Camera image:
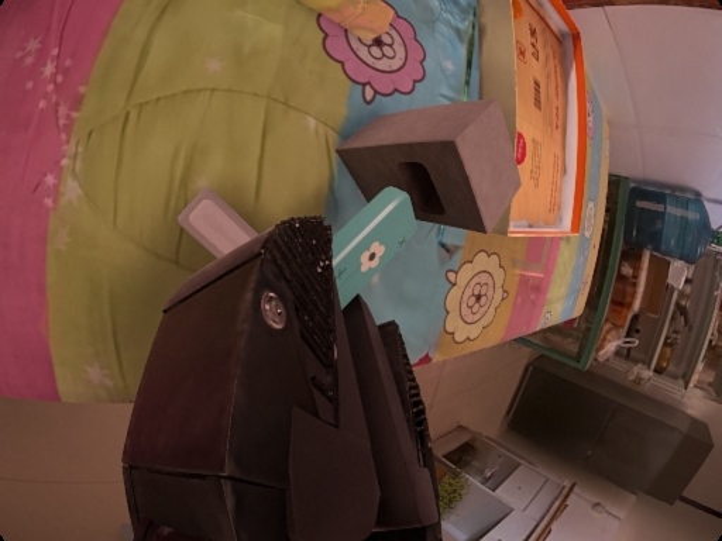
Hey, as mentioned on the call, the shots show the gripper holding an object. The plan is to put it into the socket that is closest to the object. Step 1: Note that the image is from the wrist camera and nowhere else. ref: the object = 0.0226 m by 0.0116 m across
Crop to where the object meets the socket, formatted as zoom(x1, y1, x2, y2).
zoom(270, 130, 470, 330)
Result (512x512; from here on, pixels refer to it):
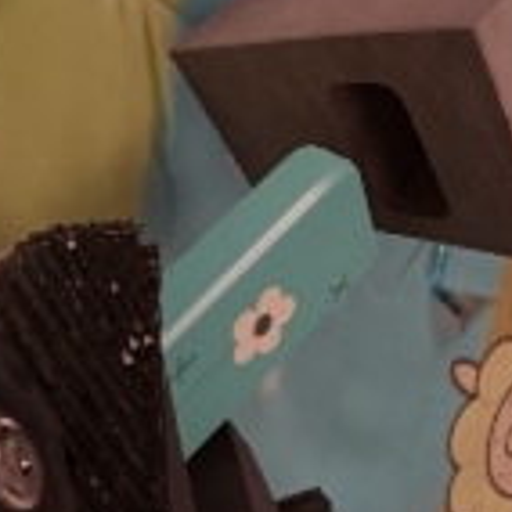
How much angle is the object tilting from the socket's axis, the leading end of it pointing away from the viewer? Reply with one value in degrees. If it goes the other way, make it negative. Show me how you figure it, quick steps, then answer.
Leading end at (347, 197)
30 mm back along its center line: (216, 327)
If it were straight, that would be at (222, 329)
The difference has a component of 2.4 px away from the viewer
At about 1.99 px/mm, that's 2.4 / 1.99 = 1.2 mm
Its rear end leans asin(1.2 / 30) = 2° that way, so its leading end points toward the viewer
Answer: -2
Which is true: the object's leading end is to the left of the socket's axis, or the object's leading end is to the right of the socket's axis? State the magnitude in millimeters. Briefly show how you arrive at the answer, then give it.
Leading end at (347, 197), socket at (389, 152)
Gap along the axis ≈ 11.8 mm
Pushed straight in, it lands at (389, 153)
Its miss has a component of 0.7 px to the right
Scale that way ≈ 6.08 px/mm
Offset = 0.7 / 6.08 = 0.1 mm
Answer: Right, 0.1 mm
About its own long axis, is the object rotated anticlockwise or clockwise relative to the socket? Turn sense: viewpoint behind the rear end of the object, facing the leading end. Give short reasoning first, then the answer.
Across its leading end, its midline runs from (322, 186) to (373, 209)
Matched to the socket, that would run from (325, 193) to (370, 202)
So it's rolled about 16° clockwise
Answer: Clockwise
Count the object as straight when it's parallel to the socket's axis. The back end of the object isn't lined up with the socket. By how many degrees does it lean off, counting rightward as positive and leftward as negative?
-2°
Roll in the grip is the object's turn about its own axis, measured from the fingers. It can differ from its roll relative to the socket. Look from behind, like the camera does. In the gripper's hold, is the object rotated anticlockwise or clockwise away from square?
It's rotated clockwise by 12 degrees.
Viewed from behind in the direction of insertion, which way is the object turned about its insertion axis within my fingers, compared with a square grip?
Clockwise
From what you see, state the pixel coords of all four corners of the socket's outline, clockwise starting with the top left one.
(319, 83), (394, 82), (455, 222), (383, 210)
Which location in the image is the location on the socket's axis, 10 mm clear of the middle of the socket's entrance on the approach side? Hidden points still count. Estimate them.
(353, 189)
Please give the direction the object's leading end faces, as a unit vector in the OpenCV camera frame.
[0.68, -0.70, 0.23]
